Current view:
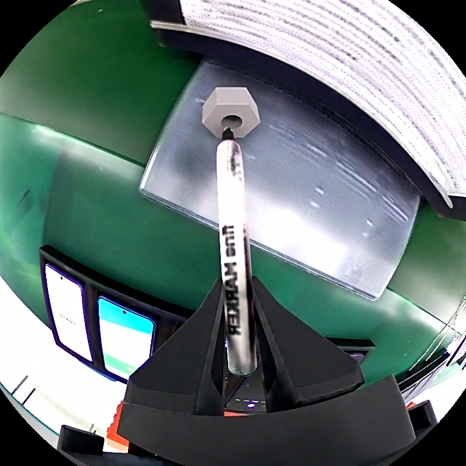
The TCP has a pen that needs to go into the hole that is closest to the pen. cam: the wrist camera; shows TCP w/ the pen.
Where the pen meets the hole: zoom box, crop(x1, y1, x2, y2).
crop(170, 90, 270, 190)
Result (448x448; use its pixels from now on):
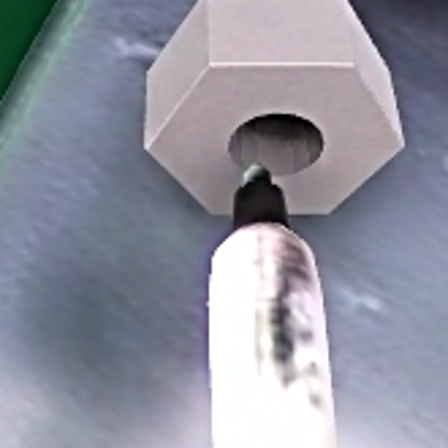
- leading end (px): (256, 167)
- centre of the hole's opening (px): (276, 146)
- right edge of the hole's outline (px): (324, 143)
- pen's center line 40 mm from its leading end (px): (271, 382)
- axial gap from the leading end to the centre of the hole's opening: 3.0 mm
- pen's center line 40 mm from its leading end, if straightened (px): (271, 380)
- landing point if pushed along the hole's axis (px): (255, 154)
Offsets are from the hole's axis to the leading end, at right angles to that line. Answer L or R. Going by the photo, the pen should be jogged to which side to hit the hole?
R
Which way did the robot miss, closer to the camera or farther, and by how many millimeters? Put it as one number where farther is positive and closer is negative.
+1.6 mm
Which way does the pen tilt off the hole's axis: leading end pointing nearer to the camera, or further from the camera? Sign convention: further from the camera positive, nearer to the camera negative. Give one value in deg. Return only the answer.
-0.6
